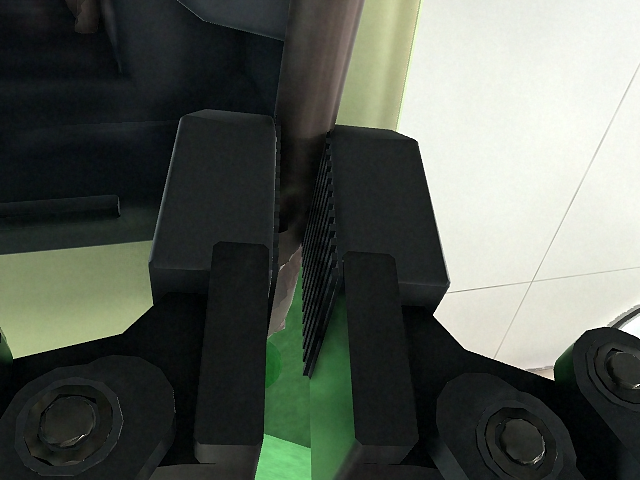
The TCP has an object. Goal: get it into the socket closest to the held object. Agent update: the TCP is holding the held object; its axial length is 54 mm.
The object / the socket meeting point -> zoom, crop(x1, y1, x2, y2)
crop(150, 140, 490, 480)
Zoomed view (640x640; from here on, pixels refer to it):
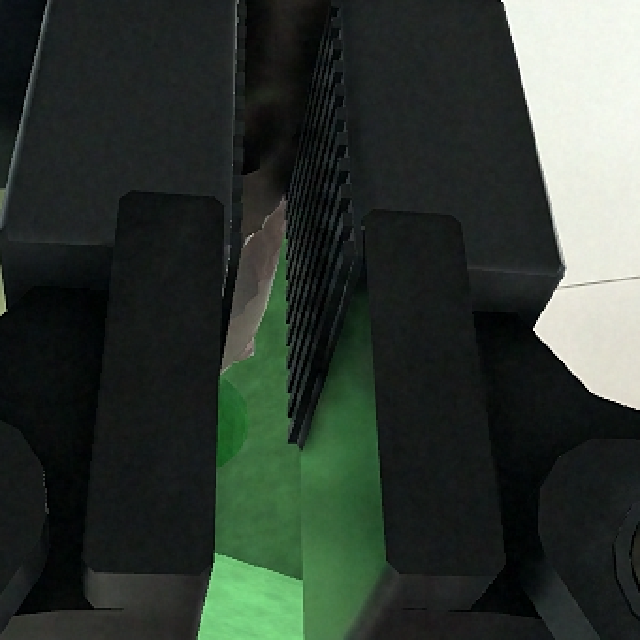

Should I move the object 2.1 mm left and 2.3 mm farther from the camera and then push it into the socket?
No. Tilt the object's rear end 4 degrees left and 5 degrees farther from the camera, pivoting on its leading end. Then make that move, and slide it straight in.

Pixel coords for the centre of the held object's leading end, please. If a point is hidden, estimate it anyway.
(214, 362)

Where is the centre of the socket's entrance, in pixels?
(185, 420)

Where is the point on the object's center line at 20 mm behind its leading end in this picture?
(246, 194)

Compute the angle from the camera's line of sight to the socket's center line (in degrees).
33

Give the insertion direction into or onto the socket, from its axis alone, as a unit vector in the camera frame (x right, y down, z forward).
[-0.10, 0.70, 0.71]

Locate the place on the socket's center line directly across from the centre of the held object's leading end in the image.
(187, 337)

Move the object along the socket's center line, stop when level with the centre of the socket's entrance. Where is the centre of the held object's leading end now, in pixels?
(210, 445)

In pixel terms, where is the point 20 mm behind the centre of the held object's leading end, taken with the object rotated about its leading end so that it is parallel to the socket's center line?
(225, 171)
